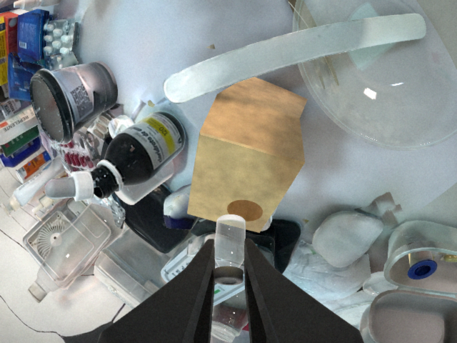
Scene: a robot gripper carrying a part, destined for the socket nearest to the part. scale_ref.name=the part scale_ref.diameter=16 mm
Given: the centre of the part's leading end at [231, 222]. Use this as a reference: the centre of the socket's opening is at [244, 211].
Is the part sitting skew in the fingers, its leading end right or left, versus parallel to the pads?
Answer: Right
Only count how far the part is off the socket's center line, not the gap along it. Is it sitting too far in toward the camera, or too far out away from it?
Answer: Too far in toward the camera
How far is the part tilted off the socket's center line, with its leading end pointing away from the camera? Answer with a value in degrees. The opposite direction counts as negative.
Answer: 0
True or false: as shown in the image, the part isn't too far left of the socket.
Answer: False
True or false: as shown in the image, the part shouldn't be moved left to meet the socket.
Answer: True
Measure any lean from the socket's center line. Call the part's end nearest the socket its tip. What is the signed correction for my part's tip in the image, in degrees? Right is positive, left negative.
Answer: 7°
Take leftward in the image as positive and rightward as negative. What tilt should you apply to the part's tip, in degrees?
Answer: -7°
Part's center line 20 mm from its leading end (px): [229, 255]
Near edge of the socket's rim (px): [247, 200]
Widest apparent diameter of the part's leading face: 29 px
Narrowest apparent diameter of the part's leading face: 15 px
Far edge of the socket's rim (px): [242, 220]
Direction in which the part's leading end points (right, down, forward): [0.05, -0.71, 0.71]
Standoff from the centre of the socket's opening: 11.9 mm
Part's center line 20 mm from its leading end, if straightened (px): [224, 254]
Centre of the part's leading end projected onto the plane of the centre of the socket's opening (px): [234, 205]
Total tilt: 7 degrees
